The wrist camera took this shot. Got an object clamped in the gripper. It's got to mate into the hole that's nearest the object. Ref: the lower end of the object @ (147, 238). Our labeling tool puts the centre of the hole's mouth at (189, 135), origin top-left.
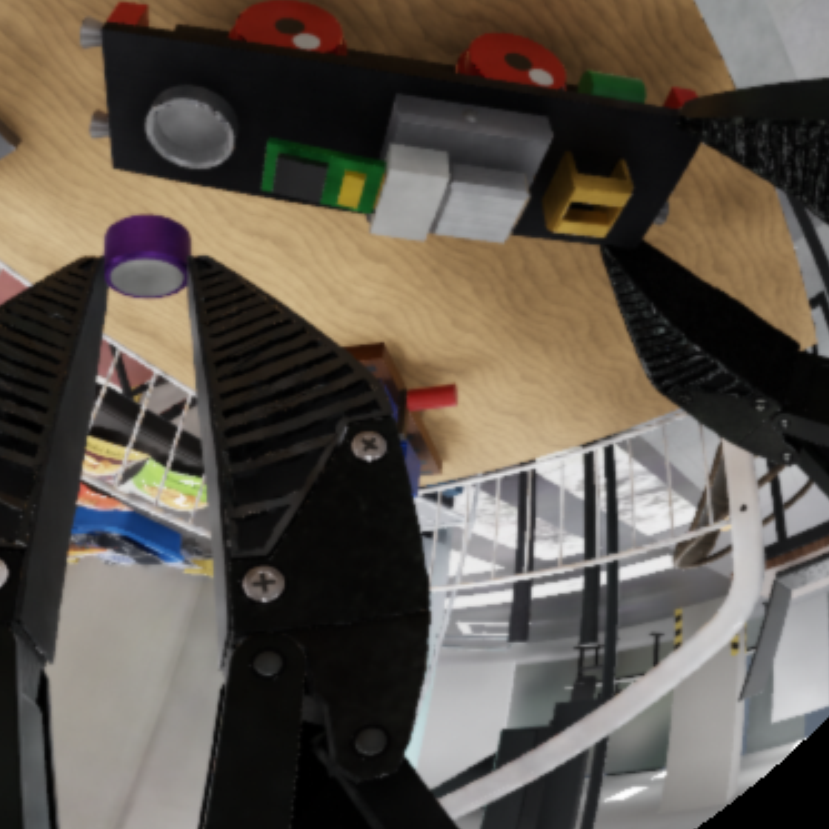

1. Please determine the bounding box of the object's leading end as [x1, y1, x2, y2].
[104, 212, 191, 261]

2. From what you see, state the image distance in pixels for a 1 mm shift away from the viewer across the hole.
2.9

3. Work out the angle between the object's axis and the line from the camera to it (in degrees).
55 degrees

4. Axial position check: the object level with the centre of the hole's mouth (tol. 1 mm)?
no

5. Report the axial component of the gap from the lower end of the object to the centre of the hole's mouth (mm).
35.4 mm

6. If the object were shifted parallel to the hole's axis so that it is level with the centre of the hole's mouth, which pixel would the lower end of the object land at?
(190, 130)

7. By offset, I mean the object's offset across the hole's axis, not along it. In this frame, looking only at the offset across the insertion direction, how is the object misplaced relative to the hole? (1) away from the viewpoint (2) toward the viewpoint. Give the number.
2

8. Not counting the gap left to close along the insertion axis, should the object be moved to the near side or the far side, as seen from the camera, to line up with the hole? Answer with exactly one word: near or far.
far

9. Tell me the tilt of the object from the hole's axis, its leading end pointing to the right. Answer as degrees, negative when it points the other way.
-17

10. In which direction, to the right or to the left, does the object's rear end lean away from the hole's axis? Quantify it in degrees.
right, 17 degrees
